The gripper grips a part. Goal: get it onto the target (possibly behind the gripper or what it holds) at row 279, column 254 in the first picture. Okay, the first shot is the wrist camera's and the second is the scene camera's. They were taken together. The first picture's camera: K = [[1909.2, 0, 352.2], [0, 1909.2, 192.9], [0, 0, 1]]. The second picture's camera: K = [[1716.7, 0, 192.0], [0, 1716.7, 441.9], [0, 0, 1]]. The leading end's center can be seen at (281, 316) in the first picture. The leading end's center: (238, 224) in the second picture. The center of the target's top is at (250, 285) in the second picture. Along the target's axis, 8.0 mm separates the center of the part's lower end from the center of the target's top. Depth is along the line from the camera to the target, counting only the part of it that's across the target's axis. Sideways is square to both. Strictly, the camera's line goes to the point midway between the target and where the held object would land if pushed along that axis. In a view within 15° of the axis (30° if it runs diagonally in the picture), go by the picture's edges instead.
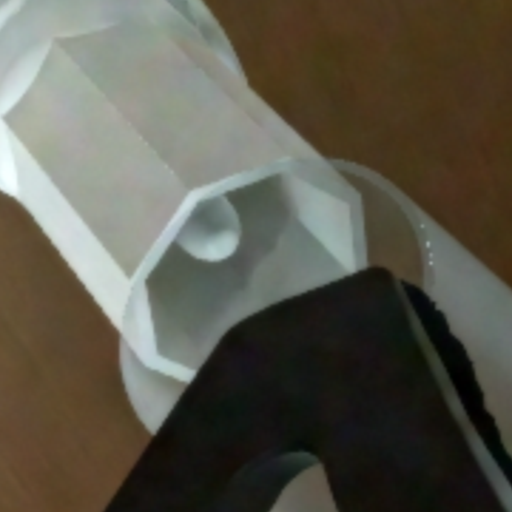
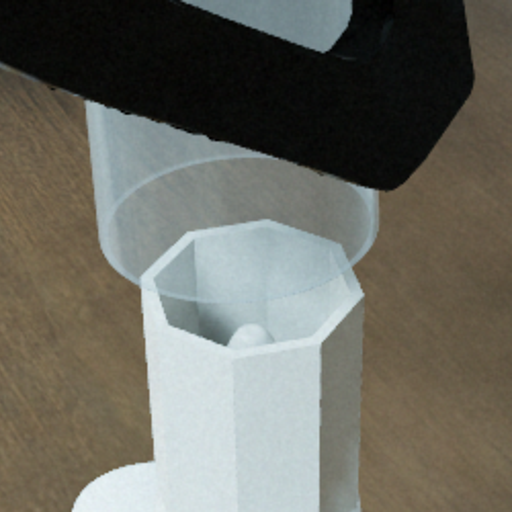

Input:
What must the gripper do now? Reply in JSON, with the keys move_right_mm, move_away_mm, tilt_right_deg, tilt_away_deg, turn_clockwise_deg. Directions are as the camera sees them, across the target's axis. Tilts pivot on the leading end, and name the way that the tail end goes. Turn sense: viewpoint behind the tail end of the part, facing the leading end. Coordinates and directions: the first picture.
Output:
{"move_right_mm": 0.3, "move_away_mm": 1.5, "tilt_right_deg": -1, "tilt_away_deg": 4, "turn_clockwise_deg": 0}
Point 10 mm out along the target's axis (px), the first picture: (302, 333)
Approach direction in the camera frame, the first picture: [-0.48, -0.46, 0.75]
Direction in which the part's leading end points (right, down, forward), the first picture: [-0.46, -0.40, 0.80]
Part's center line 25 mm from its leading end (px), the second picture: (224, 19)
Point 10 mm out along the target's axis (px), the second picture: (249, 215)
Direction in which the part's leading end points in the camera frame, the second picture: [0.07, 0.77, 0.63]
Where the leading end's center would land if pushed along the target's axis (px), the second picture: (240, 280)
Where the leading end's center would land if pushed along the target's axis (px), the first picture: (243, 272)

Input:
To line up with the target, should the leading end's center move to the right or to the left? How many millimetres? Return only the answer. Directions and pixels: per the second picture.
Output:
Right, 1.2 mm

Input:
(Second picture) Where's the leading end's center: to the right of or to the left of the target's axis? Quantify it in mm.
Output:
Left, 1.2 mm
